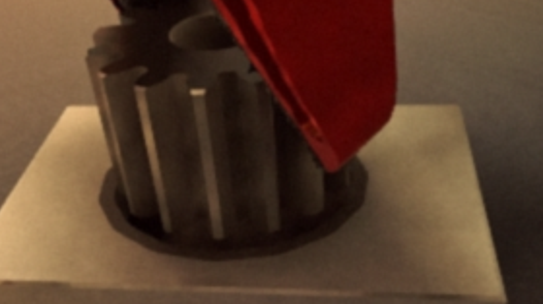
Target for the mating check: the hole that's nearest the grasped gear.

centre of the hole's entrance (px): (232, 180)
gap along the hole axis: 3.4 mm
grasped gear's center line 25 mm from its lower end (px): (218, 30)
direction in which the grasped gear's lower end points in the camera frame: [0.10, 0.72, 0.69]
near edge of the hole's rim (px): (237, 250)
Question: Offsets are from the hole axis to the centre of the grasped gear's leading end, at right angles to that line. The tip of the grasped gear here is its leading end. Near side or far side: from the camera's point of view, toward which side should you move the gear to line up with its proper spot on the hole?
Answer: Far side
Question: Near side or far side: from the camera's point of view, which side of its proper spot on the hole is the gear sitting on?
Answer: Near side
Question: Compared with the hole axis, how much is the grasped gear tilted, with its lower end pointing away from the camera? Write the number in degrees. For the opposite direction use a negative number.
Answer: 1
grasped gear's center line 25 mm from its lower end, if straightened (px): (225, 28)
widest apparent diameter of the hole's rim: 236 px
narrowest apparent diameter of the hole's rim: 124 px
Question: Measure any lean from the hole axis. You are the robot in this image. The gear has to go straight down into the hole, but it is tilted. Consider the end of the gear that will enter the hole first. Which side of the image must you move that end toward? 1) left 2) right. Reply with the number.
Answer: 1
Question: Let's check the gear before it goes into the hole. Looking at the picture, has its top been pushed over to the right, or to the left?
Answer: Left
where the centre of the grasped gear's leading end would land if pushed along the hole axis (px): (236, 185)
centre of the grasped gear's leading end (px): (235, 169)
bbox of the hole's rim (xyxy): [115, 125, 351, 250]
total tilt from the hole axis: 3°
